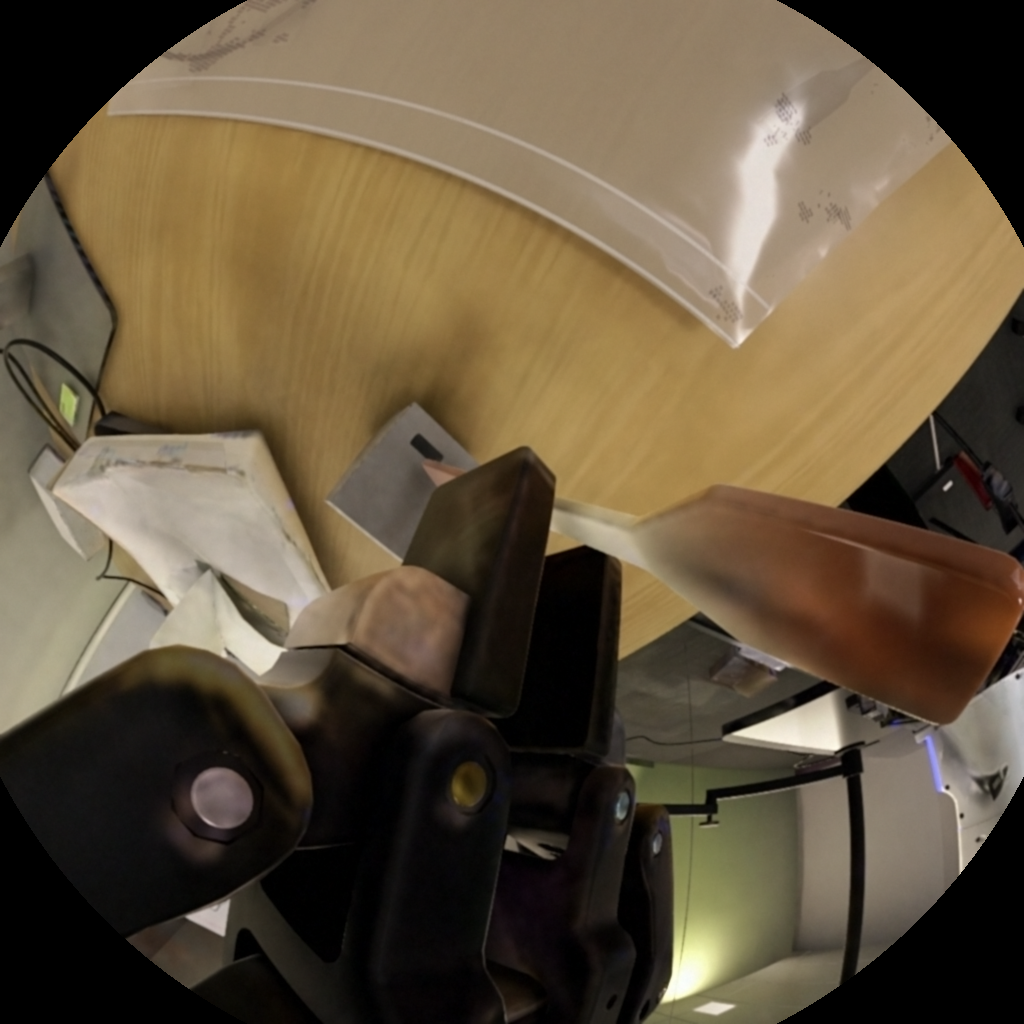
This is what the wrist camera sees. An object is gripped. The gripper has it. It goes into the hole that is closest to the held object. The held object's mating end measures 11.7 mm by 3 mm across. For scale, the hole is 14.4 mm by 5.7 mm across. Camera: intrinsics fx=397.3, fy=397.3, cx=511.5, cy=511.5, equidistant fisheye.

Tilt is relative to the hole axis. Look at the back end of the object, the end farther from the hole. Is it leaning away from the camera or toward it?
Toward it

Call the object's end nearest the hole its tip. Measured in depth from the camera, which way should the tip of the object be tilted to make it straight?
Toward the camera

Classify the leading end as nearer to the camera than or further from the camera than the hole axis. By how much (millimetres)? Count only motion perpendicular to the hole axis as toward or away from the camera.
Nearer, 2.9 mm

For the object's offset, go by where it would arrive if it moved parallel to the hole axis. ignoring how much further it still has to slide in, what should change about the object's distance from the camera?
make it farther

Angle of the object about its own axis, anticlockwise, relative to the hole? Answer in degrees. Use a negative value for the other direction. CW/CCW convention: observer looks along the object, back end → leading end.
-11.5

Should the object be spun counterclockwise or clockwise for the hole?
Counterclockwise

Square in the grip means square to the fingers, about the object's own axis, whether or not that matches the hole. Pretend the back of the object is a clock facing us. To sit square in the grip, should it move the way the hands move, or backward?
It should move backward, 10.2°.

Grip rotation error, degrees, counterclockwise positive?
-10.2°

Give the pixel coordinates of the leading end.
(432, 473)

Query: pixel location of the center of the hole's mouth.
(427, 449)

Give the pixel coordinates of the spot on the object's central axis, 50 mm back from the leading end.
(486, 490)

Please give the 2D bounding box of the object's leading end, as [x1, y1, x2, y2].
[421, 459, 442, 486]

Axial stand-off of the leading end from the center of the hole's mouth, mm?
8.1 mm

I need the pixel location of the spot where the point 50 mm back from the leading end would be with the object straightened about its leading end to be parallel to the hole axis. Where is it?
(498, 463)
